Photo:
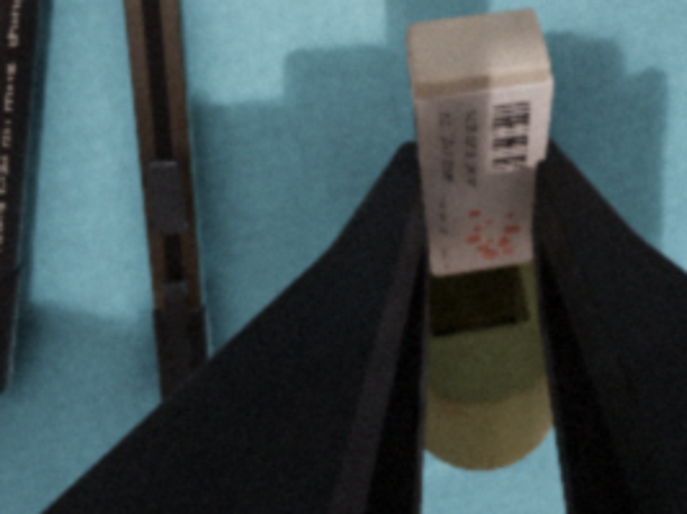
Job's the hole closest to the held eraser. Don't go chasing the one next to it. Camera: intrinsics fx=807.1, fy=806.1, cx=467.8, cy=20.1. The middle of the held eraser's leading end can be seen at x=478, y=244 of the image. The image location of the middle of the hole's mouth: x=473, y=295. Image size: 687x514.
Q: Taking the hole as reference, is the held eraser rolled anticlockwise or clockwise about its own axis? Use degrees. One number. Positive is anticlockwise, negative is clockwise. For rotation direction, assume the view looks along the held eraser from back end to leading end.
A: -0.4
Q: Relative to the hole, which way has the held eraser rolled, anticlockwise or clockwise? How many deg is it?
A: 0.4° clockwise
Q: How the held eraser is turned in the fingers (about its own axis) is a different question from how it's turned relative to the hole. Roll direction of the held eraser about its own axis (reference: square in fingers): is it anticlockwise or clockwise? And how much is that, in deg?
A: 7.0° anticlockwise
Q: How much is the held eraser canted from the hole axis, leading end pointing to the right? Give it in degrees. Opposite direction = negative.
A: -1.3
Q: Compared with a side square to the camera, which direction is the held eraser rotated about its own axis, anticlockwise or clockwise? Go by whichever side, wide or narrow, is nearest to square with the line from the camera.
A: Anticlockwise
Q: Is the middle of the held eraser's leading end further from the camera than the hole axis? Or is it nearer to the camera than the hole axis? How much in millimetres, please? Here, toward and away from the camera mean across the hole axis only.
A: 2.8 mm nearer
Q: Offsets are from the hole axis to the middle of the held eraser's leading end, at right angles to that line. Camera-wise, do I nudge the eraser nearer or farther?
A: farther
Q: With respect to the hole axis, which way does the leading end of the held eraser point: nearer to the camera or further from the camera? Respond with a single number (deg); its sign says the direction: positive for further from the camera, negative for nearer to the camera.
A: 0.1
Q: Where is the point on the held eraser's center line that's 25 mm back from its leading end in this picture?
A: x=478, y=162
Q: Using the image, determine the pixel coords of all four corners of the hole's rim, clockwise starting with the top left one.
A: x=418, y=271, x=516, y=254, x=531, y=320, x=427, y=339
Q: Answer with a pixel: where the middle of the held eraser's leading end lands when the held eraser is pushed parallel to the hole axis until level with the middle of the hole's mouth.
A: x=482, y=309
